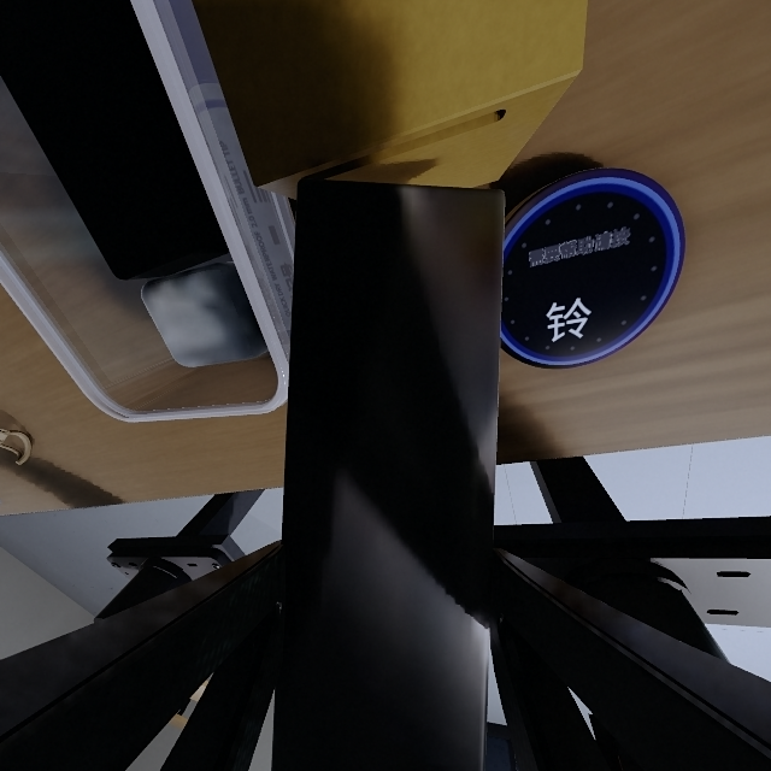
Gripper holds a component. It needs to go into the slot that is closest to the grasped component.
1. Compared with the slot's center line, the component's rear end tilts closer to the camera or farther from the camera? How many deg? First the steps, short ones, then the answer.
If it were straight, the component would be seen about 79° from end-on
It's seen about 53° from end-on
Its rear end leans 79 - 53 = 26° closer to the camera, so its leading end points farther from the camera
=> Closer, 26°
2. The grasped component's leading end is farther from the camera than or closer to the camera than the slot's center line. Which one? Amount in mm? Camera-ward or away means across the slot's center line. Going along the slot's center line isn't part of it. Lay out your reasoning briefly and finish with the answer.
Leading end at (401, 188), slot at (393, 151)
Gap along the axis ≈ 8.4 mm
Pushed straight in, it lands at (395, 142)
Its miss has a component of 8.0 px closer to the camera
Scale that way ≈ 1.65 px/mm
Offset = 8.0 / 1.65 = 4.8 mm
=> Closer, 4.8 mm
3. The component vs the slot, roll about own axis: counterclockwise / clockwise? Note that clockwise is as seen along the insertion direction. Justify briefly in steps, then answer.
Across its leading end, its midline runs from (299, 182) to (502, 193)
Matched to the slot, that would run from (309, 201) to (512, 172)
So it's rolled about 15° clockwise
=> Clockwise
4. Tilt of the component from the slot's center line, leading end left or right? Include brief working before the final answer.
Leading end at (401, 188)
50 mm back along its center line: (393, 403)
If it were straight, that would be at (429, 381)
The difference has a component of 33.5 px left
At about 3.72 px/mm, that's 33.5 / 3.72 = 9.0 mm
Its rear end leans asin(9.0 / 50) = 10° that way, so its leading end points right
=> Right
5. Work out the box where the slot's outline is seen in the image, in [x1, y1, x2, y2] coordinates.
[297, 107, 507, 184]
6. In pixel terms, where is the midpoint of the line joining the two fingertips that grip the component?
(386, 573)
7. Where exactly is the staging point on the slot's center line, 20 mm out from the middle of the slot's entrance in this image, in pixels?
(407, 245)
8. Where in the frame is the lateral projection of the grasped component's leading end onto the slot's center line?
(399, 193)
